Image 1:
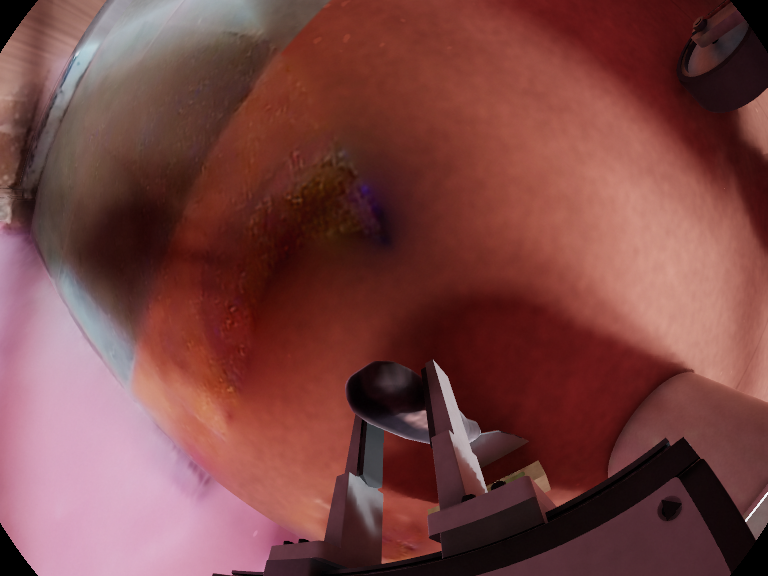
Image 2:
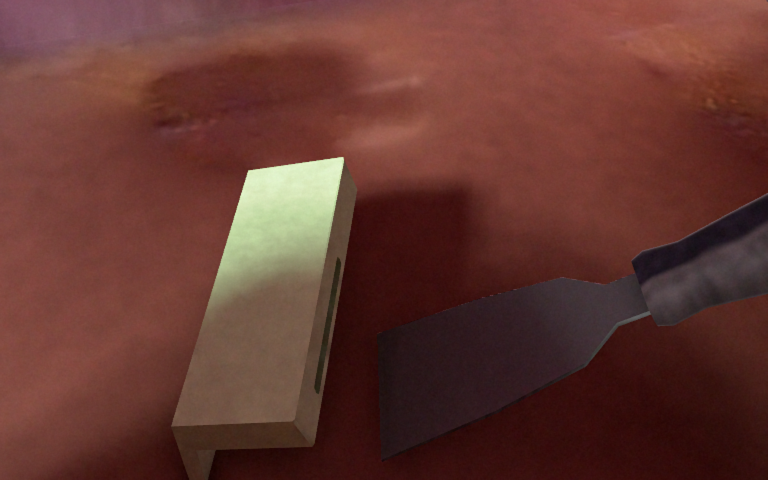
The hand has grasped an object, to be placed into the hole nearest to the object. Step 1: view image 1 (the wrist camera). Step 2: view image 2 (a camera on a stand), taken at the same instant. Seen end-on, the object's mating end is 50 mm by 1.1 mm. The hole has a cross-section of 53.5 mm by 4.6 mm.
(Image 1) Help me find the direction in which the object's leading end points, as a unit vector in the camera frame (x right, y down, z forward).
[0.59, 0.57, 0.58]

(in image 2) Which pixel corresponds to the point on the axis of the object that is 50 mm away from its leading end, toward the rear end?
(516, 341)

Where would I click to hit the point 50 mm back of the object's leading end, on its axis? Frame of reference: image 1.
(485, 446)

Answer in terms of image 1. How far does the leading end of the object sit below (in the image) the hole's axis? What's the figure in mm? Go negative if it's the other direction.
-20.5

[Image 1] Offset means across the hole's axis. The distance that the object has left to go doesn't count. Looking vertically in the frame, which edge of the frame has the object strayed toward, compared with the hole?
The top edge

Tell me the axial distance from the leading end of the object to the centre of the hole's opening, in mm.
14.1 mm

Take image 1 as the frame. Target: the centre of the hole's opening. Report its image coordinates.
(497, 486)

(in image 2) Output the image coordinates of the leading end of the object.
(379, 393)

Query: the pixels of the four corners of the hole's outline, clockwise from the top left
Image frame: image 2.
(337, 254), (341, 262), (318, 396), (313, 389)

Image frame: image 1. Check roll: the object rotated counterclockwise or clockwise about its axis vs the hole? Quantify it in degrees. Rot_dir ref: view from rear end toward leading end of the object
Clockwise, 1°

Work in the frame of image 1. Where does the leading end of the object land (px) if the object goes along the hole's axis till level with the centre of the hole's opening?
(507, 461)

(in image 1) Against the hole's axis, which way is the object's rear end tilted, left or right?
Left

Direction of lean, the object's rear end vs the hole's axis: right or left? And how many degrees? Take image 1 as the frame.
Left, 8°

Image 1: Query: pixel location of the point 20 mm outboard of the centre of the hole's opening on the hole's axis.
(491, 478)

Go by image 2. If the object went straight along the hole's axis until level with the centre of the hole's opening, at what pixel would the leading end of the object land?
(339, 395)

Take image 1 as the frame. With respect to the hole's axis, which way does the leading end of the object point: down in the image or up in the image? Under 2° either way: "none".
Up

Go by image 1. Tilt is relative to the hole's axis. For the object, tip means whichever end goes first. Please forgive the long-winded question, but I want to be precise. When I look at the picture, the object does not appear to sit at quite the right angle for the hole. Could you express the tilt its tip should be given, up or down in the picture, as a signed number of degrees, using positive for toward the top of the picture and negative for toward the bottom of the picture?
-17°

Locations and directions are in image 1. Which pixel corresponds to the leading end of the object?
(504, 455)

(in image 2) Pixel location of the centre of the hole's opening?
(328, 321)

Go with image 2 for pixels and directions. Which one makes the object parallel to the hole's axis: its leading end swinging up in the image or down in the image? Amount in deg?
Up, 16°

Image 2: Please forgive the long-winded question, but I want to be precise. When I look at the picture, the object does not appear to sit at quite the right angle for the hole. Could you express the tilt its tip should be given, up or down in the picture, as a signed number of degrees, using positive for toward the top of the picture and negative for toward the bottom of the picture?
+16°
